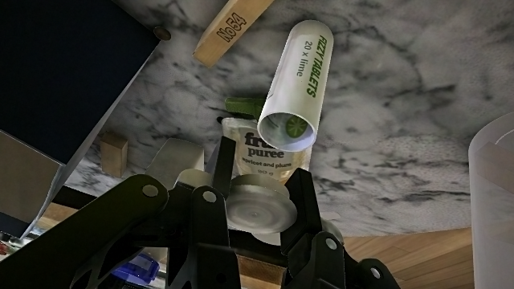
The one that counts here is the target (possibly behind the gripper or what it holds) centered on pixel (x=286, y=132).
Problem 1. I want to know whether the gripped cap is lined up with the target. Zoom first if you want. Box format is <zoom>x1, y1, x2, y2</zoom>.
<zoom>210, 70, 360, 220</zoom>
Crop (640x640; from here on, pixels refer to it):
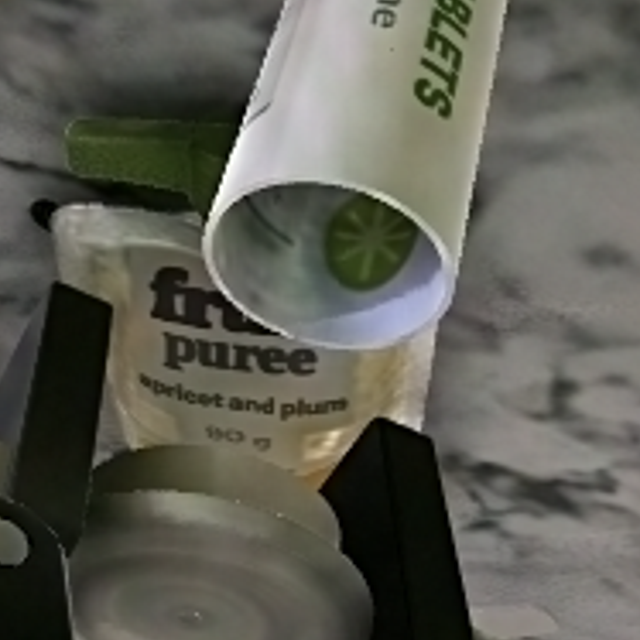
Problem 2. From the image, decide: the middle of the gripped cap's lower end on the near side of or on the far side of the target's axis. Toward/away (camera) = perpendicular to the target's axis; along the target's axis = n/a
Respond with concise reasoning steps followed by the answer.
Leading end at (206, 524), target at (326, 268)
Gap along the axis ≈ 35.5 mm
Pushed straight in, it lands at (281, 269)
Its miss has a component of 13.5 px to the far side
Scale that way ≈ 5.51 px/mm
Offset = 13.5 / 5.51 = 2.5 mm
Final answer: far side
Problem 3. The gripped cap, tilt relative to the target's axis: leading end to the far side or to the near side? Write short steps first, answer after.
Leading end at (206, 524)
10 mm back along its center line: (192, 610)
If it were straight, that would be at (181, 611)
The difference has a component of 2.7 px to the near side
At about 4.46 px/mm, that's 2.7 / 4.46 = 0.6 mm
Its back end leans asin(0.6 / 10) = 3° that way, so its leading end points to the far side
Final answer: far side
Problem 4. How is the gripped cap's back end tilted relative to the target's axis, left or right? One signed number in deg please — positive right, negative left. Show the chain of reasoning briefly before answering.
Leading end at (206, 524)
10 mm back along its center line: (192, 610)
If it were straight, that would be at (181, 611)
The difference has a component of 9.8 px right
At about 10.22 px/mm, that's 9.8 / 10.22 = 1.0 mm
Its back end leans asin(1.0 / 10) = 6° that way, so its leading end points left
Final answer: 6
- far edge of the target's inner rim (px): (305, 338)
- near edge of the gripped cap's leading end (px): (225, 448)
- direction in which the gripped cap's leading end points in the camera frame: [0.15, -0.74, 0.65]
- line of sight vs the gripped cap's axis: 58°
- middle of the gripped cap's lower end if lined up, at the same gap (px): (258, 527)
